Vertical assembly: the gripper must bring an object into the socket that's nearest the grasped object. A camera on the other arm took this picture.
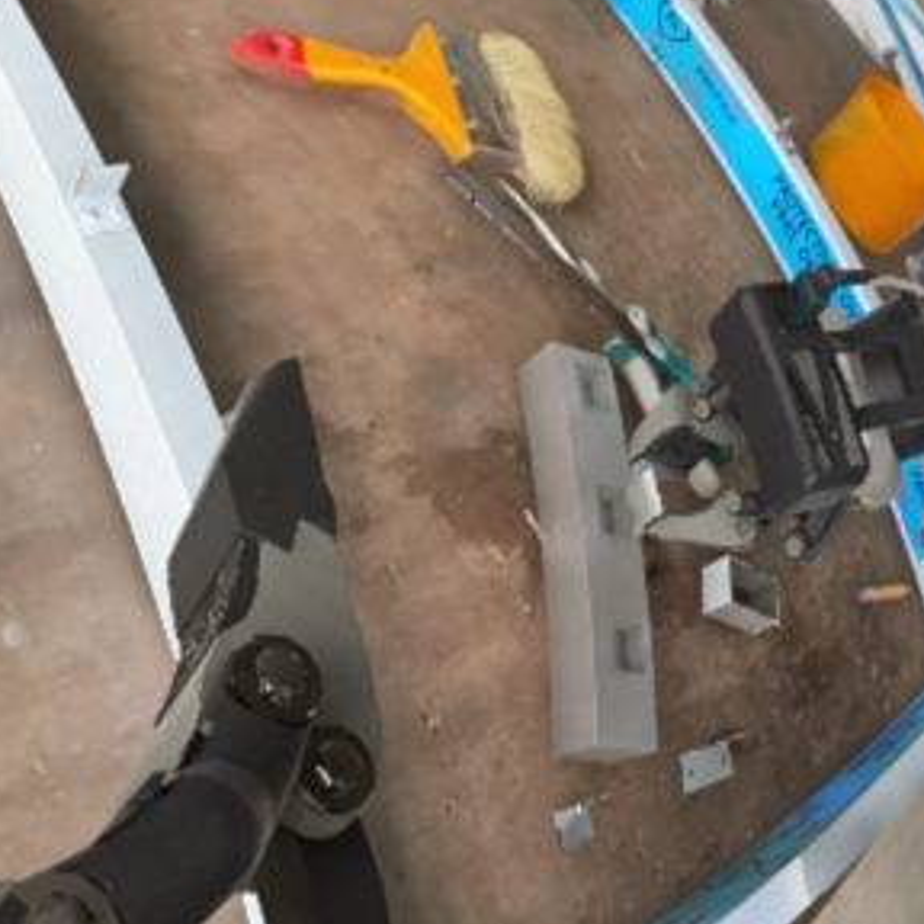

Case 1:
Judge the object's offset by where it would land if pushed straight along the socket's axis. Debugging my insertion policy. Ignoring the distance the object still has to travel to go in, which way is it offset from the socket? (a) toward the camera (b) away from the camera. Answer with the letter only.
a

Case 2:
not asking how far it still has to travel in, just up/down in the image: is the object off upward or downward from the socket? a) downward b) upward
a
